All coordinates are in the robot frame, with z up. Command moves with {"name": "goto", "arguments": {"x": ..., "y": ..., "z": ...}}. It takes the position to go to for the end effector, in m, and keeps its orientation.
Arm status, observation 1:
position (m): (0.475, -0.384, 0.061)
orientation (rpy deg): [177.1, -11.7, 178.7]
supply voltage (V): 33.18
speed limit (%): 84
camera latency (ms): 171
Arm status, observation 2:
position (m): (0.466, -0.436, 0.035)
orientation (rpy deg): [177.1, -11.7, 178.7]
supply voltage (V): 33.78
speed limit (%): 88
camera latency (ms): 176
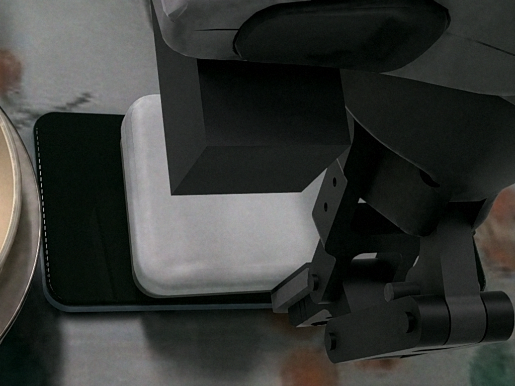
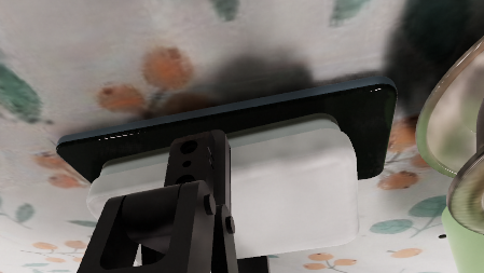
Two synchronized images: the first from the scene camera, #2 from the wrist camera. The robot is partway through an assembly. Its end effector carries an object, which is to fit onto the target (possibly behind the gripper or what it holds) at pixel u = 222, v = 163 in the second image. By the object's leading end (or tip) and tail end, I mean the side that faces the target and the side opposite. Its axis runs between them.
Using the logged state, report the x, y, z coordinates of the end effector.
(0.466, -0.436, 0.035)

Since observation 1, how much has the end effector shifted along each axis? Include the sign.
(-0.009, -0.052, -0.026)

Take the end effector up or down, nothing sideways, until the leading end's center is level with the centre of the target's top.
{"name": "goto", "arguments": {"x": 0.466, "y": -0.436, "z": 0.017}}

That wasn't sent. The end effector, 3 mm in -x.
{"name": "goto", "arguments": {"x": 0.463, "y": -0.436, "z": 0.035}}

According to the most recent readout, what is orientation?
[177.1, -11.7, 178.7]
